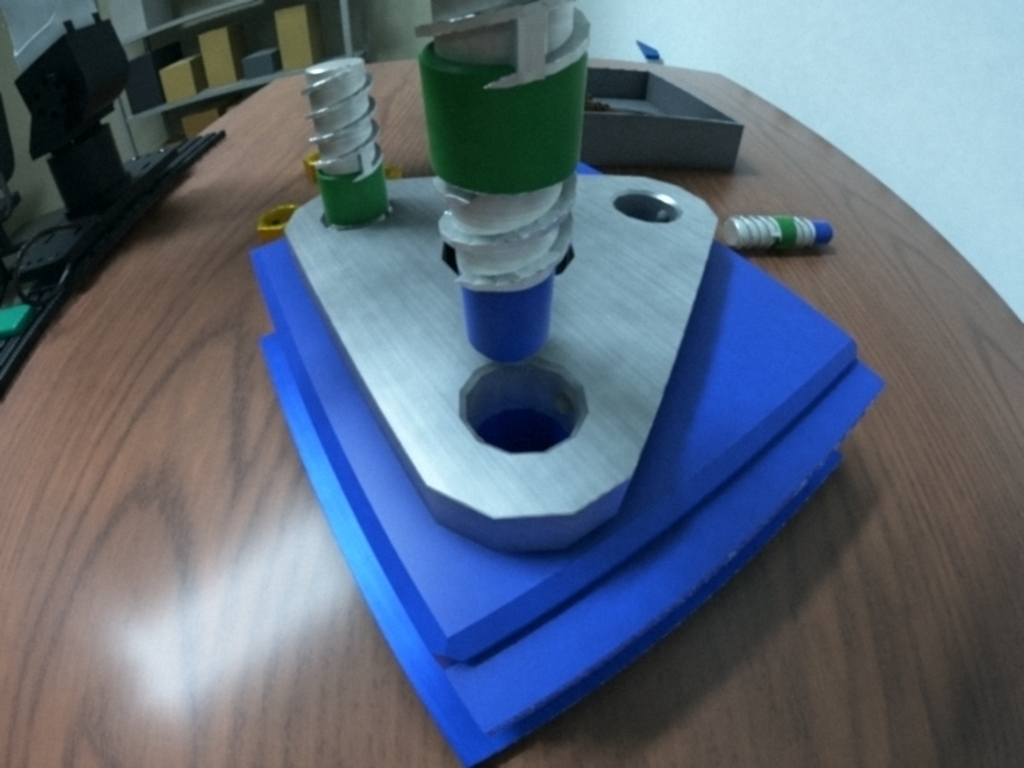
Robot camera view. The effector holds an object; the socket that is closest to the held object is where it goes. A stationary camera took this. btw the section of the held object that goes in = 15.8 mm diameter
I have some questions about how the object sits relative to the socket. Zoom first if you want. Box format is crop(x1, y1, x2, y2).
crop(280, 40, 790, 550)
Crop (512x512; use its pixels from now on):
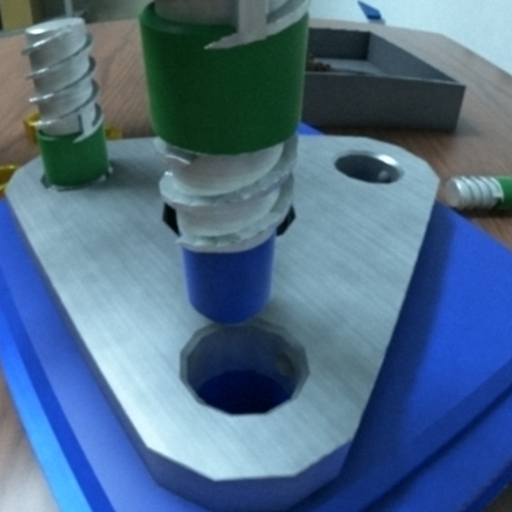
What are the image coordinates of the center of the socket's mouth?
[244, 362]
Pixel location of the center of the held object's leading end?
[229, 298]
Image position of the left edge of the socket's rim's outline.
[181, 361]
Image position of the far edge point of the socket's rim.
[244, 318]
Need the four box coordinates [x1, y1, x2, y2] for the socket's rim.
[182, 319, 306, 413]
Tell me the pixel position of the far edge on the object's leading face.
[230, 271]
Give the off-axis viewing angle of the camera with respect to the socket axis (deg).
40
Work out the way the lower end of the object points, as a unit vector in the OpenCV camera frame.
[0.01, 0.56, 0.83]
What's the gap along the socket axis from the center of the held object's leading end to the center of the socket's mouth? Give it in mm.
4.3 mm
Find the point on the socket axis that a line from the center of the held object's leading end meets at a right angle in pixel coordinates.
[244, 346]
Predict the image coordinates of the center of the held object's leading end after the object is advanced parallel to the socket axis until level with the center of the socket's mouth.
[229, 314]
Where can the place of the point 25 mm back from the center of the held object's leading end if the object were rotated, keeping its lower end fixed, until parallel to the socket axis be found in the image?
[229, 182]
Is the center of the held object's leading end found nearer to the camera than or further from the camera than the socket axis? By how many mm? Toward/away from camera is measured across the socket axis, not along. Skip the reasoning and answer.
12.3 mm further
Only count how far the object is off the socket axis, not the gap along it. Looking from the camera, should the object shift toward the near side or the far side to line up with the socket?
Near side
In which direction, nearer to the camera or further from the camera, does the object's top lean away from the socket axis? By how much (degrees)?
8 degrees nearer
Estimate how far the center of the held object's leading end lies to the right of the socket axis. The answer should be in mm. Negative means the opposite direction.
-3.0
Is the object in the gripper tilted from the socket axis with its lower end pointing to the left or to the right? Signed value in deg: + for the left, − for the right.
-1
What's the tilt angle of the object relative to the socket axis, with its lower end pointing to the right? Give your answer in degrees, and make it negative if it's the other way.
1
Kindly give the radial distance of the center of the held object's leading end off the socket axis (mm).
12.6
